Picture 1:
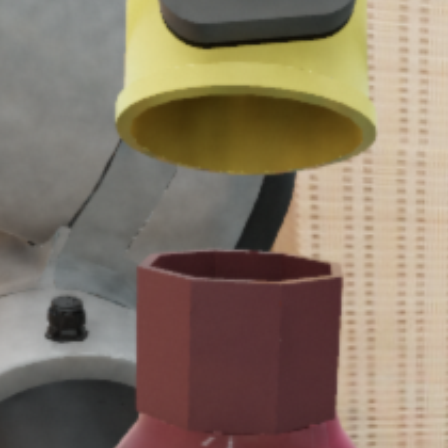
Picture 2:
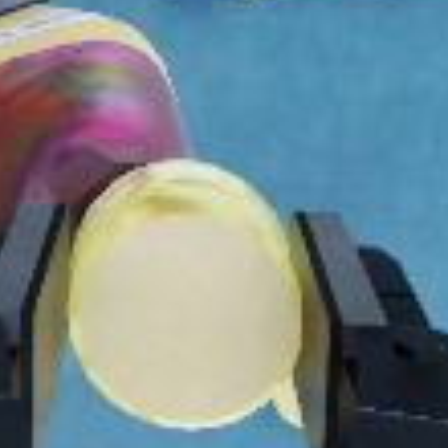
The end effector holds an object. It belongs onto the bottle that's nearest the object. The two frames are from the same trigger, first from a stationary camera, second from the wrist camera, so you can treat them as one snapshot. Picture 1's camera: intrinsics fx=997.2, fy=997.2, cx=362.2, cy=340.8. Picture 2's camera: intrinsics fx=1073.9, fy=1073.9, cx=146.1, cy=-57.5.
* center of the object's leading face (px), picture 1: [247, 139]
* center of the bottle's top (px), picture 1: [244, 264]
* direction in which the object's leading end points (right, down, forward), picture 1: [0.01, 0.99, -0.12]
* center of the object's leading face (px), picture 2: [180, 266]
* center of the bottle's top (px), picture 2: [140, 241]
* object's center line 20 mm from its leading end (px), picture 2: [182, 310]
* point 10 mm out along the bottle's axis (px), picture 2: [161, 256]
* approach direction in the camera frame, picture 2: [-0.34, 0.01, 0.94]
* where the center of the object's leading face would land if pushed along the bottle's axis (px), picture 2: [145, 240]
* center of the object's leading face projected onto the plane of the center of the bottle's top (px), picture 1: [244, 265]
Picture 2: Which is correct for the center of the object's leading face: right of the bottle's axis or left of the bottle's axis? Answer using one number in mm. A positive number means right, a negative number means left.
0.7
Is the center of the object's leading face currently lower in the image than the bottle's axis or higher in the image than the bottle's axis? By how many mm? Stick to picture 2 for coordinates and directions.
0.0 mm
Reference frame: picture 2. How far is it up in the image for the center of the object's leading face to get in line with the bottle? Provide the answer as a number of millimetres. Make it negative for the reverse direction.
0.0
